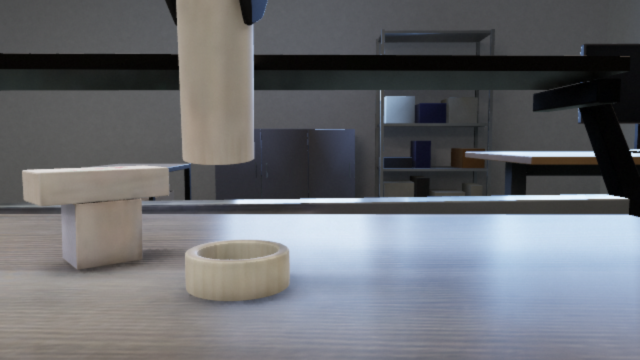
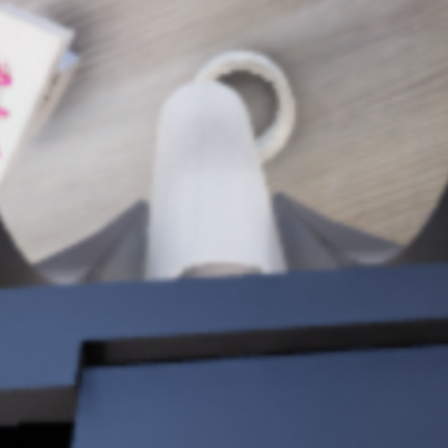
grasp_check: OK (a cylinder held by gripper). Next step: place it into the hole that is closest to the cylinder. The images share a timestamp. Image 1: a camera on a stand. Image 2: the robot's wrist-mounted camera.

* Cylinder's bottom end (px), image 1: (219, 158)
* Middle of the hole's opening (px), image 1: (238, 249)
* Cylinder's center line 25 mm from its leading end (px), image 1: (217, 99)
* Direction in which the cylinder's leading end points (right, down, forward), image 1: [-0.02, 0.97, 0.22]
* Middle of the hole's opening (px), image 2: (240, 111)
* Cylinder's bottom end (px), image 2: (204, 124)
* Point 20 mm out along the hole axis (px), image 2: (241, 127)
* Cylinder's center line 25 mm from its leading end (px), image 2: (206, 161)
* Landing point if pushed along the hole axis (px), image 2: (208, 95)
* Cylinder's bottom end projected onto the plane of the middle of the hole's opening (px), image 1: (220, 243)
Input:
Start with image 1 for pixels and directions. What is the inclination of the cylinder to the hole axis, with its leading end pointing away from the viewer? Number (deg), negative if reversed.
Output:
8
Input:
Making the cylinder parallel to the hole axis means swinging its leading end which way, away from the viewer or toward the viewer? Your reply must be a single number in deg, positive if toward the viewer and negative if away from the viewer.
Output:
8
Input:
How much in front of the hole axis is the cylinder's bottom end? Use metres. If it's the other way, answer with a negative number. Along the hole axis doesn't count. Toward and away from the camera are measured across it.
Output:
-0.0121
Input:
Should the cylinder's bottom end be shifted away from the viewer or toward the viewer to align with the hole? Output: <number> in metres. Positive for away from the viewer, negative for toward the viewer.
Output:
-0.0121
